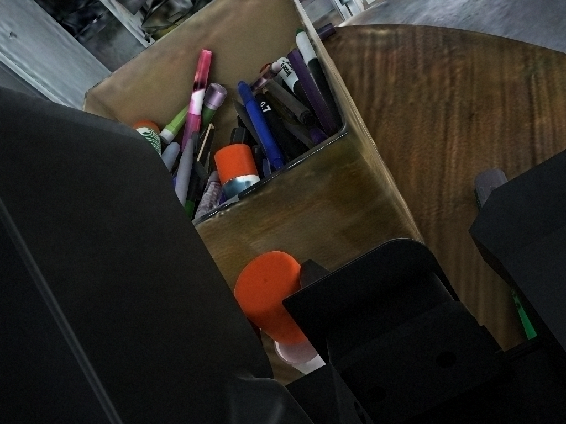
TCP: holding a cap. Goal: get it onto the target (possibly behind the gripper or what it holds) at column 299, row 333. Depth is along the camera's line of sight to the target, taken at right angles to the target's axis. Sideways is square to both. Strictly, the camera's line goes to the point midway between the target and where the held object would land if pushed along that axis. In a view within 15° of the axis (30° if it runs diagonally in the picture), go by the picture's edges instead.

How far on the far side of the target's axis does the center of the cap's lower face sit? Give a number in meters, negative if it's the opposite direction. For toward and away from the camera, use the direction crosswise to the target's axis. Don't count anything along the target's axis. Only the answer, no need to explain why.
0.0046
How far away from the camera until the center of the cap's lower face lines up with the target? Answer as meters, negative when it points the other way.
-0.0046
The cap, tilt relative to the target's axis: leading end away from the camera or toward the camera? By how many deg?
Toward, 3 degrees
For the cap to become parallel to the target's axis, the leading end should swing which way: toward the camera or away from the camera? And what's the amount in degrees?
Away, 3 degrees
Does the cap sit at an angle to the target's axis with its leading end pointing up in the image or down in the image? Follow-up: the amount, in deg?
Down, 4 degrees
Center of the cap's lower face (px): [296, 311]
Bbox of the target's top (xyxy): [273, 303, 327, 365]
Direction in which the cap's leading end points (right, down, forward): [0.49, 0.59, 0.64]
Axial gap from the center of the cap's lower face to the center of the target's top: 0.0032 m
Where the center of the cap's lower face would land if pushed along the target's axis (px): [300, 315]
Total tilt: 5 degrees
